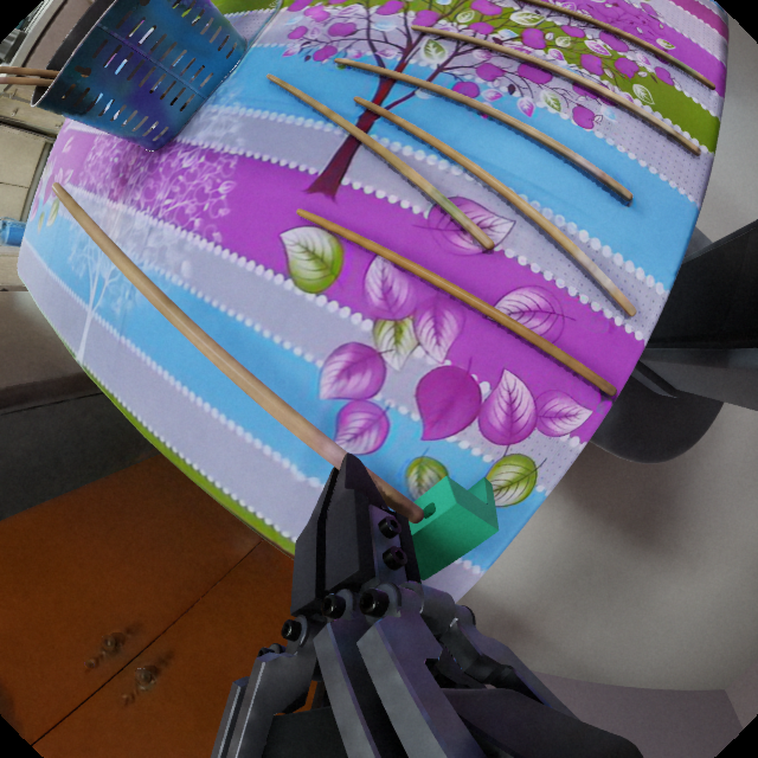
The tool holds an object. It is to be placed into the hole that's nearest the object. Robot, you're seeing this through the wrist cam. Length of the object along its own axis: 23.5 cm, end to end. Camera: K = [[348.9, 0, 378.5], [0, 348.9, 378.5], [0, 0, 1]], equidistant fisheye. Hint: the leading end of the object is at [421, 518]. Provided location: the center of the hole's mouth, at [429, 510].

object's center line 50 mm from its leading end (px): [321, 443]
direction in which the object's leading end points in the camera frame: [0.75, 0.64, 0.13]
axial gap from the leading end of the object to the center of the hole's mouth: 16.5 mm
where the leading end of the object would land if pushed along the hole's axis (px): [446, 533]
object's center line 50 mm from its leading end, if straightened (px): [320, 455]
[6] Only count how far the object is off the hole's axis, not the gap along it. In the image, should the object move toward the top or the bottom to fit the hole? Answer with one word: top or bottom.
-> top
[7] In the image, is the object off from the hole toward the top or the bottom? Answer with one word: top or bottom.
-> bottom
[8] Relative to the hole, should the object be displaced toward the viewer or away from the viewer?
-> Away from the viewer
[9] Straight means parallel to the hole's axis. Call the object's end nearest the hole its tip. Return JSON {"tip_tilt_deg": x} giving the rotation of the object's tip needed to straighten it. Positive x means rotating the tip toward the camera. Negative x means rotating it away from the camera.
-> {"tip_tilt_deg": -11.1}
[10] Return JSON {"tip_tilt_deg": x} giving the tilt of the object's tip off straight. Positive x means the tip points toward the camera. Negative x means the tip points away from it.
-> {"tip_tilt_deg": 11.1}
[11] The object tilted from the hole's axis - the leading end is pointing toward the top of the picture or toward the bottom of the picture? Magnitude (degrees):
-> down, 4.1°
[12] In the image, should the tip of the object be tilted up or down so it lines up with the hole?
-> up
